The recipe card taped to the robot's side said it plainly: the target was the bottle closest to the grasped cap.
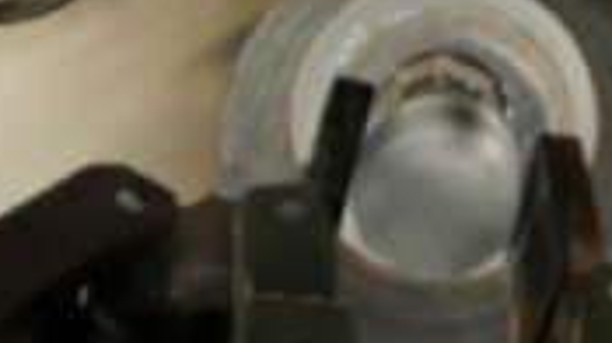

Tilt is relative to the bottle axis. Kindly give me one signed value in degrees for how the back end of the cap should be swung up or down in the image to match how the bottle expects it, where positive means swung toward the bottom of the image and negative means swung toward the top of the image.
-26.4°
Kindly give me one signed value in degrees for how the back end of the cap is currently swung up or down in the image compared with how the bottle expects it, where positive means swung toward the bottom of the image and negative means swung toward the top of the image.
+26.4°
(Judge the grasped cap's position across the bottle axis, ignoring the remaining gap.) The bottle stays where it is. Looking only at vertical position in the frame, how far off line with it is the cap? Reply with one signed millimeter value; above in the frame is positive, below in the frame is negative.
-8.5 mm
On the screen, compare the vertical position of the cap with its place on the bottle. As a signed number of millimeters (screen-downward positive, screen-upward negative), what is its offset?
+8.5 mm
